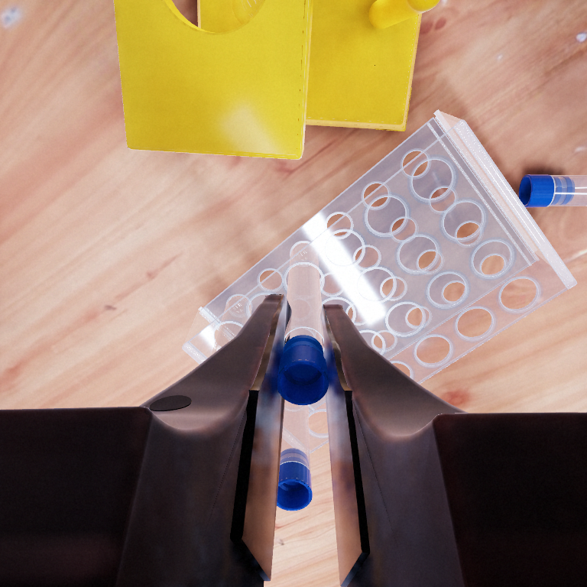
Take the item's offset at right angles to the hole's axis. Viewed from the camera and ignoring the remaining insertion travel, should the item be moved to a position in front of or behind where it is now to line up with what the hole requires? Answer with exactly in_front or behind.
behind
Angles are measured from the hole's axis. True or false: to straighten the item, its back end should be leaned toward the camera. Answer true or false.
false
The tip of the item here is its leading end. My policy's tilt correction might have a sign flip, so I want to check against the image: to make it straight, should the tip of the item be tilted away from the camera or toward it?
The tip should be tilted toward the camera.
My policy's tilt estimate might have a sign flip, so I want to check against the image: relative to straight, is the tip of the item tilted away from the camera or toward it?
The tip is tilted away from the camera.
